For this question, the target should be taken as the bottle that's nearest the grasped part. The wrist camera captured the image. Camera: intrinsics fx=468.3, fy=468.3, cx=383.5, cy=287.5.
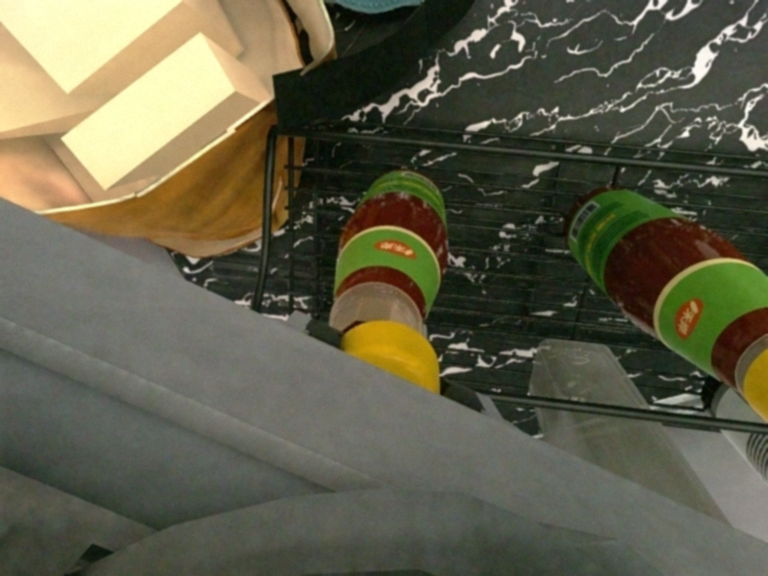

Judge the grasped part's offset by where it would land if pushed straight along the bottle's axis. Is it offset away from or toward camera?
Away
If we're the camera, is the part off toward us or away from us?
away from us
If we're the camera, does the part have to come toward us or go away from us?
toward us
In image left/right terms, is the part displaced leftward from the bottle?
No
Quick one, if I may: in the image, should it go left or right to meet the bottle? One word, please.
left
